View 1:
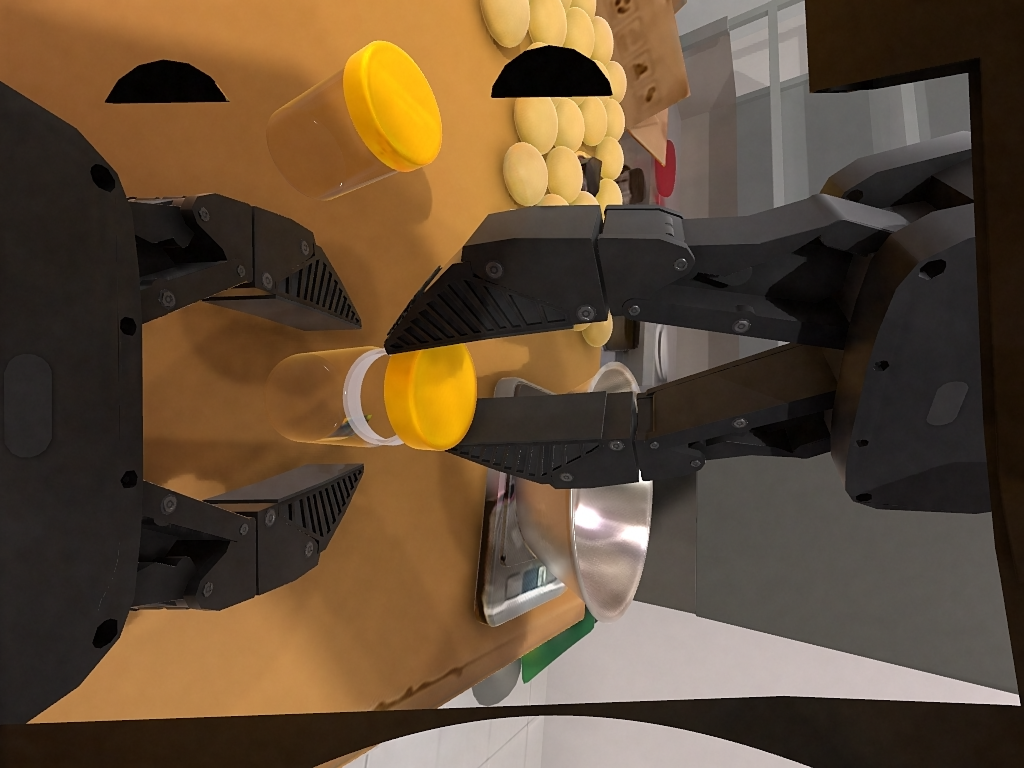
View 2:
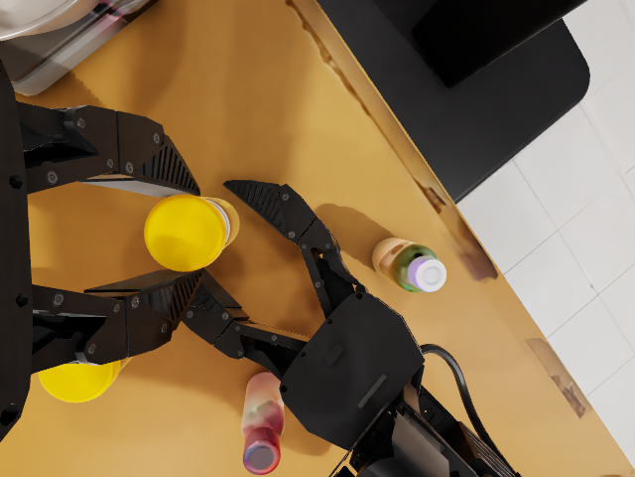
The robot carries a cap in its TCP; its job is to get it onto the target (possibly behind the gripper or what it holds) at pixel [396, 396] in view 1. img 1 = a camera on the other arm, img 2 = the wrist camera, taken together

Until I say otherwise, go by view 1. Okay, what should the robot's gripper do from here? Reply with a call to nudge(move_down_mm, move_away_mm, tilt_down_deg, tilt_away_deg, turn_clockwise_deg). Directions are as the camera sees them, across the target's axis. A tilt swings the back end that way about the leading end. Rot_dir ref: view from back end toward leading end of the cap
nudge(2.3, -0.2, -1, -6, 0)
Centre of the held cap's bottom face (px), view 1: [422, 389]
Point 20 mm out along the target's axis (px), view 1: [434, 395]
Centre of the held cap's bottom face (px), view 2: [189, 232]
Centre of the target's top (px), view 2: [197, 228]
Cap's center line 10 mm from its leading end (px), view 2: [184, 233]
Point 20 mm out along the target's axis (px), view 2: [190, 231]
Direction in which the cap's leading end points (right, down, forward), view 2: [-0.06, -0.02, 1.00]
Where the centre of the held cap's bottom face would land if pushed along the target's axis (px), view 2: [195, 231]
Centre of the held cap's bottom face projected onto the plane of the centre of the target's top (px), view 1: [396, 390]
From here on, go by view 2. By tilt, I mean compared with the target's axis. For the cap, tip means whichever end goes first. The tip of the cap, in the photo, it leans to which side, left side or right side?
right
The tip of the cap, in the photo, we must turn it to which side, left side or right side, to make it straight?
left
